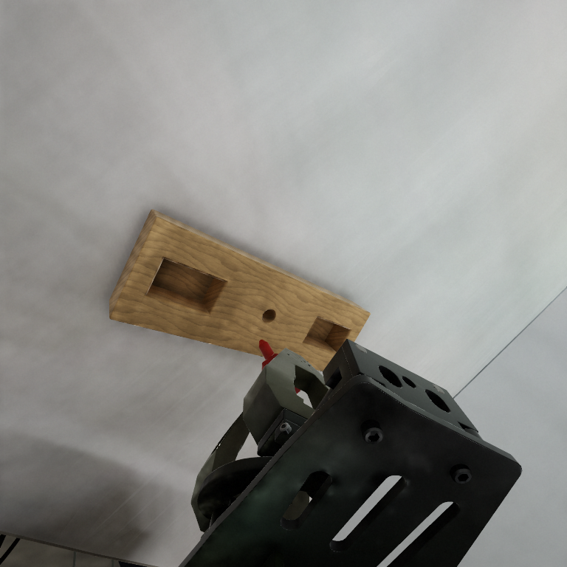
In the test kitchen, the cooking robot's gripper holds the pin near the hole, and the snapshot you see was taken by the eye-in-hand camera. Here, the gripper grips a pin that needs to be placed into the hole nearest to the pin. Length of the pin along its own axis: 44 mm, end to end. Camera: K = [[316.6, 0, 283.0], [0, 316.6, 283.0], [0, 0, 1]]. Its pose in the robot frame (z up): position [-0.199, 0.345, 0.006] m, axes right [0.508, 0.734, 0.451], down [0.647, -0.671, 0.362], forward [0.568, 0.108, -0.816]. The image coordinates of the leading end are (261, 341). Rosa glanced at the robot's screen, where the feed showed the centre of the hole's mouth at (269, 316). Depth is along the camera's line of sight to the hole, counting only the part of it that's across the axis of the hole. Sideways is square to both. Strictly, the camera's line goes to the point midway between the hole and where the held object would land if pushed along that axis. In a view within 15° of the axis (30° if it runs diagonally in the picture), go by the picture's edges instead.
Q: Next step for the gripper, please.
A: Tilt the pin's rear end 6 deg right and 6 deg closer to the camera, pivoting on its leading end. Move the pin 15.3 mm right and 1.7 mm closer to the camera. Then guide it straight in.
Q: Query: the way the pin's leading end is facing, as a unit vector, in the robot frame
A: [-0.11, 0.11, -0.99]
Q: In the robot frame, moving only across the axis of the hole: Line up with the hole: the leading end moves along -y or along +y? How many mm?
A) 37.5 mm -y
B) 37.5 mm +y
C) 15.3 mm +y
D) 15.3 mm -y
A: C
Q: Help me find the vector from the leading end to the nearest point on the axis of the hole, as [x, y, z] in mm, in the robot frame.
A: [-1.0, 15.3, 0.0]
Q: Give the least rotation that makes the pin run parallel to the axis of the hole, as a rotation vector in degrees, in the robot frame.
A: [-7, -6, 0]
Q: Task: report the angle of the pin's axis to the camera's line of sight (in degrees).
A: 47
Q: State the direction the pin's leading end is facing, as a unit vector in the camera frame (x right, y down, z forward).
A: [-0.42, -0.50, 0.76]
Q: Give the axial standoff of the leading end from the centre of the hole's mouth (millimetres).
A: 13.1
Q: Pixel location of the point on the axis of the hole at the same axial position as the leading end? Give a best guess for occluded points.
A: (277, 324)
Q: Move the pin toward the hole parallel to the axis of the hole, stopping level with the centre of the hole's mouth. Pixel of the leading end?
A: (253, 331)
